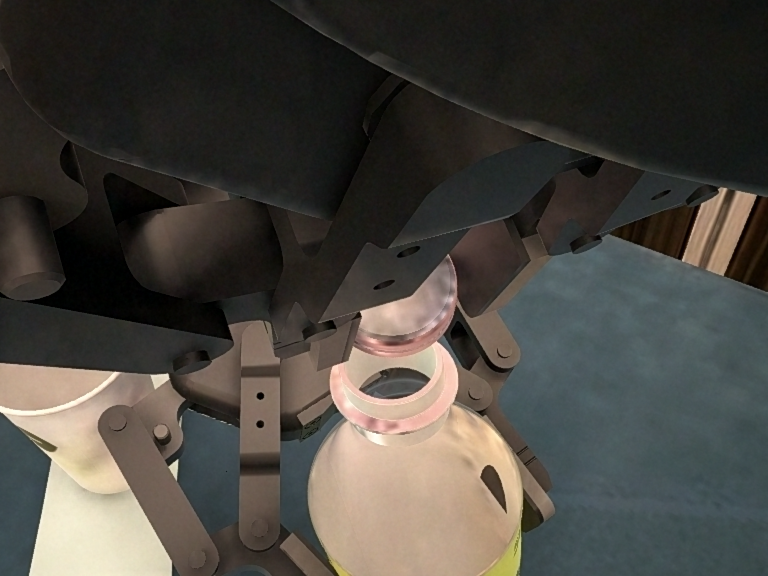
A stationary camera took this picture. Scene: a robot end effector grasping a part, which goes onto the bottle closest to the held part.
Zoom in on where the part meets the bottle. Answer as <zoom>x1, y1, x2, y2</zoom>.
<zoom>220, 190, 540, 510</zoom>
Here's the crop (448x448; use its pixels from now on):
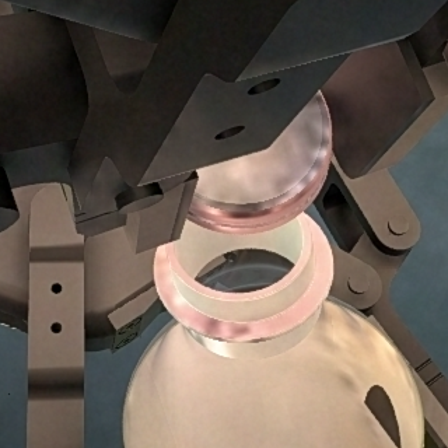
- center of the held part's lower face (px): (237, 145)
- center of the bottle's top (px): (238, 238)
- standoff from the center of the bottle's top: 23.6 mm
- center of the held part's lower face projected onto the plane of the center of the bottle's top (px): (243, 240)

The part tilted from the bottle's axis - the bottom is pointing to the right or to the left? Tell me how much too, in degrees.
7.0 degrees left

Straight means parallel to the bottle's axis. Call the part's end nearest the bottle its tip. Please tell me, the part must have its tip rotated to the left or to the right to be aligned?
To the right.

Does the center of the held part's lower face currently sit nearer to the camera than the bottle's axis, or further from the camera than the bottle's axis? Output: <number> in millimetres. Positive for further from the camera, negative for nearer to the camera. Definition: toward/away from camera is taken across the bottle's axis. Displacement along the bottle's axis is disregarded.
-0.4

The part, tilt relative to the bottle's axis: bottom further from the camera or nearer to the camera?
further

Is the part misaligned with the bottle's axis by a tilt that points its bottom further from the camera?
yes
